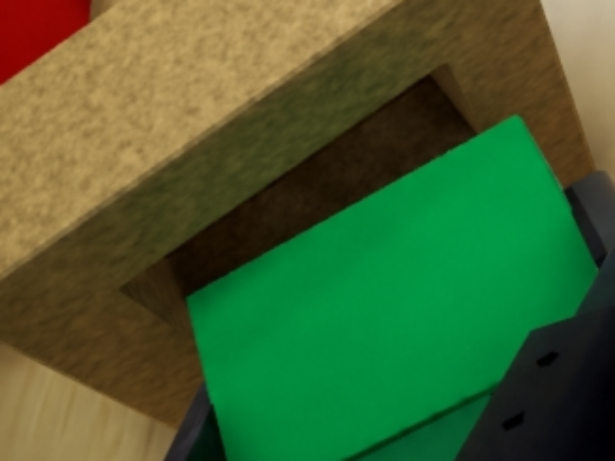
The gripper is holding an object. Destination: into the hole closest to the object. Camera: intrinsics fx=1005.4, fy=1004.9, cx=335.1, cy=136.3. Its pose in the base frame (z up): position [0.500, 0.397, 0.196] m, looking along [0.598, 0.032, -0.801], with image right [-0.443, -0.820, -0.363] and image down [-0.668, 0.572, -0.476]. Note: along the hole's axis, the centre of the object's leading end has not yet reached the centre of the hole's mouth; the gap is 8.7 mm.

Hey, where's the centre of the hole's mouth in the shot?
[318, 217]

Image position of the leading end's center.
[383, 246]

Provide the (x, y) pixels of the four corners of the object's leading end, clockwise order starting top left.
[183, 297], [517, 112], [569, 198], [272, 356]

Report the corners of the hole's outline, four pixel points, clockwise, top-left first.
[116, 289], [446, 60], [494, 156], [209, 351]

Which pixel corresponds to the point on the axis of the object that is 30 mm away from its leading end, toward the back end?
[444, 400]

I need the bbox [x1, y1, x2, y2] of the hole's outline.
[116, 60, 494, 351]

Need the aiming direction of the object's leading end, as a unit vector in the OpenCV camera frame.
[-0.29, -0.73, 0.62]

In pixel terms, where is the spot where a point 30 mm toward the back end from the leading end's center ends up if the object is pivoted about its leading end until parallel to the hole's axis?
[473, 387]

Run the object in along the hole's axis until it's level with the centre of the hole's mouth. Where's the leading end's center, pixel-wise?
[360, 210]

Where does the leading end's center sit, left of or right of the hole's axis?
Right

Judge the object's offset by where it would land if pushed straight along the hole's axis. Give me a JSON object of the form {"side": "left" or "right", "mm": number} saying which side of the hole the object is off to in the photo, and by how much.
{"side": "right", "mm": 6.9}

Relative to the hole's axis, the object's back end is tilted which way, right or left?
Left

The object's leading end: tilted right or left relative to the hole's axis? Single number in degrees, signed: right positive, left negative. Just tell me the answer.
10

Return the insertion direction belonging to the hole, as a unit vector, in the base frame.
[1.00, 0.00, 0.00]

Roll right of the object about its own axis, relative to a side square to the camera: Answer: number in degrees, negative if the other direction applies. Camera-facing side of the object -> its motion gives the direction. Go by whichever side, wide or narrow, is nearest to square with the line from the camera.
-13

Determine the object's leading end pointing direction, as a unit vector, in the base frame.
[0.99, -0.16, -0.04]

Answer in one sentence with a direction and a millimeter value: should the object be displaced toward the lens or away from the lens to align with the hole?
It should be displaced 5.2 mm toward the lens.

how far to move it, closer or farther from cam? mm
closer, 5.2 mm

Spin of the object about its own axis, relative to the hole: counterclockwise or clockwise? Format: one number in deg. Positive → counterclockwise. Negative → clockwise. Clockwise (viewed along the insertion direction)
4

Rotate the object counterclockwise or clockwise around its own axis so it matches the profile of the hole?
Clockwise

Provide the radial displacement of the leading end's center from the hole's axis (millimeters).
8.6 mm
